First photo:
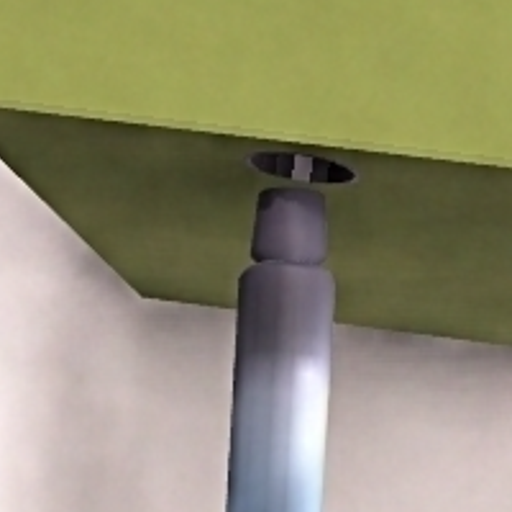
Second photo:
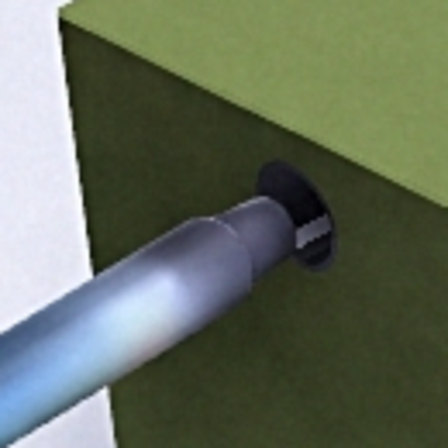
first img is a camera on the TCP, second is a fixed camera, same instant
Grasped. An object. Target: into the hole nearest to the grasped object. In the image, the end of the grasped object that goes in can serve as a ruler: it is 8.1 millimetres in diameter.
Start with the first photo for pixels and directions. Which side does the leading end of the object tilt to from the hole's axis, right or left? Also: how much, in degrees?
6° left

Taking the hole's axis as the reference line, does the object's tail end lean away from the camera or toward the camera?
Toward

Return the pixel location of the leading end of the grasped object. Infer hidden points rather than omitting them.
(292, 196)

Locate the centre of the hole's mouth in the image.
(302, 168)

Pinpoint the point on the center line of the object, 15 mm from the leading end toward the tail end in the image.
(281, 378)

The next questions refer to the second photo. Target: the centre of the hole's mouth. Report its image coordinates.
(296, 216)

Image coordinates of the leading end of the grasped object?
(271, 227)

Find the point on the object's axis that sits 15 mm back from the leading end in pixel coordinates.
(147, 302)

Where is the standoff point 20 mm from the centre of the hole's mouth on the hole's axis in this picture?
(111, 317)

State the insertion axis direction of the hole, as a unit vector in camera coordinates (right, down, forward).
[0.74, -0.41, 0.53]

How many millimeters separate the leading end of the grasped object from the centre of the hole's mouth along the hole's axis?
2.3 mm

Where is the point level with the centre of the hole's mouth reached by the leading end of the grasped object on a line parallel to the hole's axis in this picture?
(292, 216)

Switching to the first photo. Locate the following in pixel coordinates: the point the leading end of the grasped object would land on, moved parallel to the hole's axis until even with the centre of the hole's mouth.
(296, 168)
